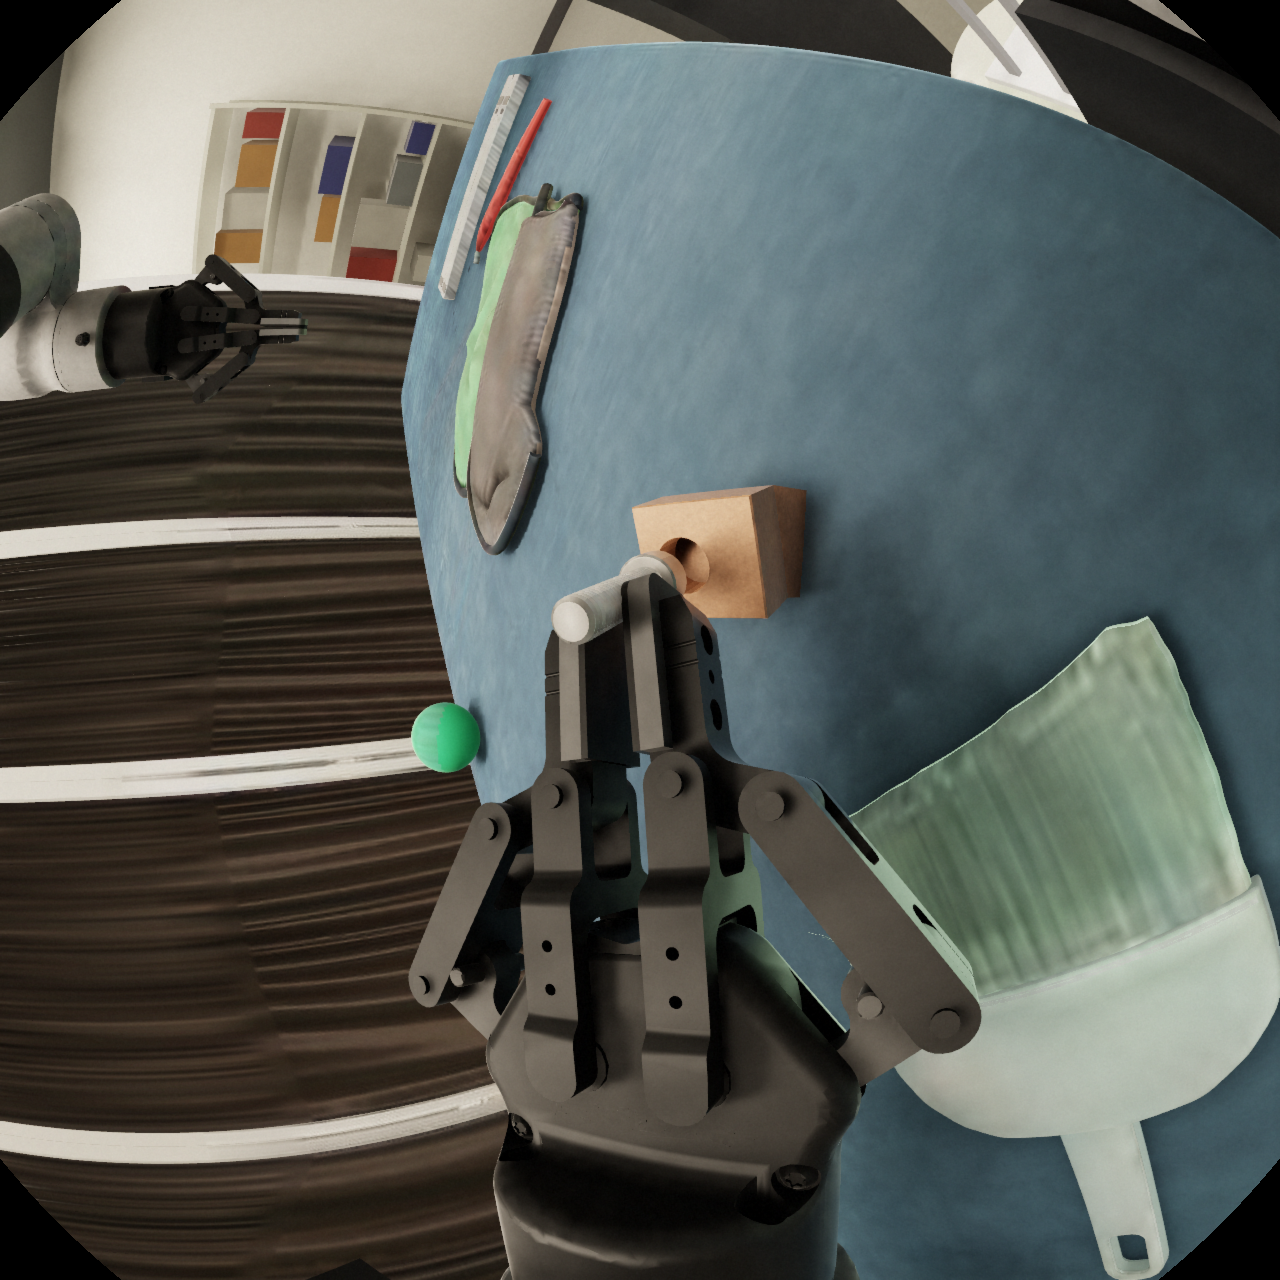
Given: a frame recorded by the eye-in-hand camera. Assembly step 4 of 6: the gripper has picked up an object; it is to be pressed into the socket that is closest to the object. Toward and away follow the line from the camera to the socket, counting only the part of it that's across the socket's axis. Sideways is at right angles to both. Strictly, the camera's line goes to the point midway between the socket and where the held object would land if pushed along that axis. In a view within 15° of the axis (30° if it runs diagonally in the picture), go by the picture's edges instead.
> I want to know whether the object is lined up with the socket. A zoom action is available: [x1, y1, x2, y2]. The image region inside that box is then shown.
[480, 450, 760, 730]
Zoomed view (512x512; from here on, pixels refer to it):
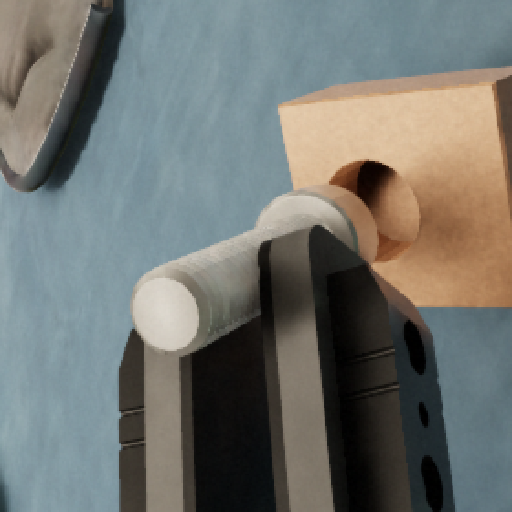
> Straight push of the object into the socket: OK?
Not yet. Tilt the object's tail end 13° away from the camera, pivoting on its leading end. Move the object 0.0006 m away from the camera. Then guide it straight in.
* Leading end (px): (328, 236)
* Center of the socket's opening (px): (370, 211)
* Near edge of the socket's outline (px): (411, 188)
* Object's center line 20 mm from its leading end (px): (275, 261)
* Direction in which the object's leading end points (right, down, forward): [0.37, -0.26, 0.89]
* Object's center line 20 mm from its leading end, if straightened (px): (252, 281)
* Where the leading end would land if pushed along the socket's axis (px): (373, 210)
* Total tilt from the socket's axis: 13°
